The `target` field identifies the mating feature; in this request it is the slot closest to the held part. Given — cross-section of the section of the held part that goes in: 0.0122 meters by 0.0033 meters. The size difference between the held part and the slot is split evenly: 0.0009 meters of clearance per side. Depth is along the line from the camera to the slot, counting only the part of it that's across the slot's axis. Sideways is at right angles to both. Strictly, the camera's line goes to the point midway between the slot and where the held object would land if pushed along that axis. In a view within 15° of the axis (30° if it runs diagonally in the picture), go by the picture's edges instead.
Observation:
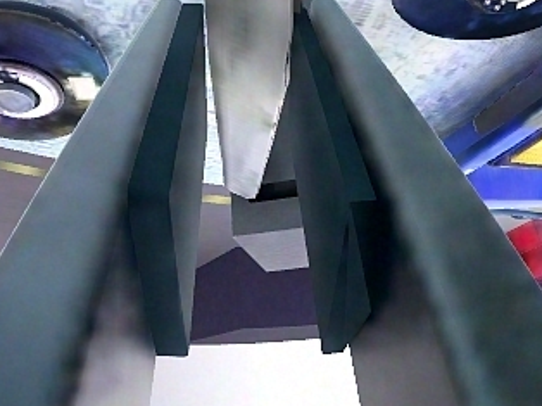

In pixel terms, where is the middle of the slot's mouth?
[273, 191]
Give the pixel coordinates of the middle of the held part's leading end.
[240, 191]
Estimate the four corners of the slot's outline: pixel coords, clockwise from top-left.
[247, 186], [297, 178], [299, 196], [248, 203]
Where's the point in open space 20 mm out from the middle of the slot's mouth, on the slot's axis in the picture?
[258, 163]
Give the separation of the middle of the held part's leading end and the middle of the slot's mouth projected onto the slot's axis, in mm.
2.6
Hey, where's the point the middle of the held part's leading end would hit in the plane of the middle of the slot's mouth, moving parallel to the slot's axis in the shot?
[242, 194]
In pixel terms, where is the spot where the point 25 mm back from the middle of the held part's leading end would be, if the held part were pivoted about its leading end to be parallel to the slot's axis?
[215, 154]
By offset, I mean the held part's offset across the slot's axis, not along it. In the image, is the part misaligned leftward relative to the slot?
Yes
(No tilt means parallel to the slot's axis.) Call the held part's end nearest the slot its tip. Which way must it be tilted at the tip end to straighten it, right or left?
right
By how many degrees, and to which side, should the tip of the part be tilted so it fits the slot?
13° to the right
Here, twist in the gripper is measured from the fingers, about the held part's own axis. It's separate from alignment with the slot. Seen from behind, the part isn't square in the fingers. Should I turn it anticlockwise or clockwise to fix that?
anticlockwise
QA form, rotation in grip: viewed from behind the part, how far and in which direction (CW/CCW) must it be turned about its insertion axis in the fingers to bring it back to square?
26° CCW
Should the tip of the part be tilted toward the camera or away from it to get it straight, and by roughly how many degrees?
Toward the camera, 7°
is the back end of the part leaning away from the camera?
no
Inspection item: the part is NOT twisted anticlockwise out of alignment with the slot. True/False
True
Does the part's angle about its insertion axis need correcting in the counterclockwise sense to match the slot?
Yes.
